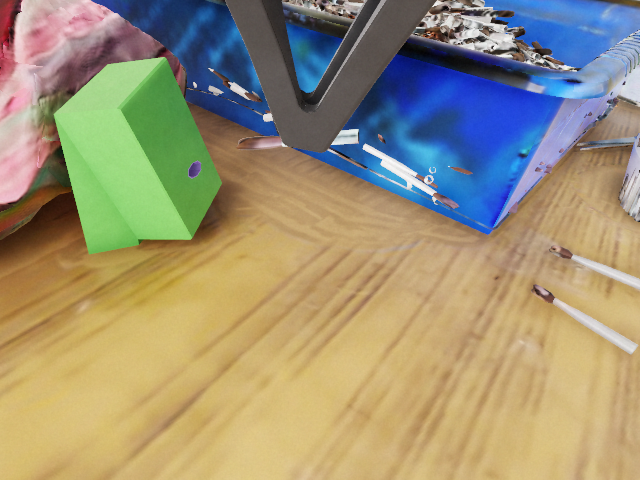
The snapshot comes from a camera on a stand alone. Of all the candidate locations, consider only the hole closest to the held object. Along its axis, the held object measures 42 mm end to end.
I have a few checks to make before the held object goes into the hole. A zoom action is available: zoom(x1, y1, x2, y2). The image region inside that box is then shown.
zoom(170, 50, 310, 190)
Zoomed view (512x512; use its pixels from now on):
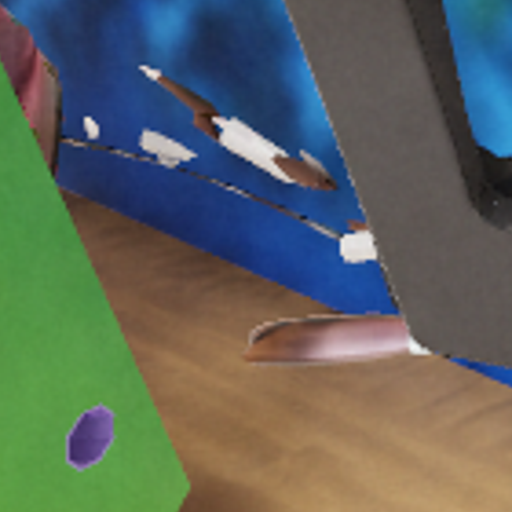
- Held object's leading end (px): x=242, y=344
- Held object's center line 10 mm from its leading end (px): x=345, y=337
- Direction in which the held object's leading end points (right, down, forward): [-0.98, 0.02, 0.20]
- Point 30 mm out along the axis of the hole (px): x=379, y=424
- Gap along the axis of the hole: 16.8 mm
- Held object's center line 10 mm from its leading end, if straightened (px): x=341, y=338
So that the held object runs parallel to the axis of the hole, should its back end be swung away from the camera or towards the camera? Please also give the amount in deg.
5° towards
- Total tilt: 5°
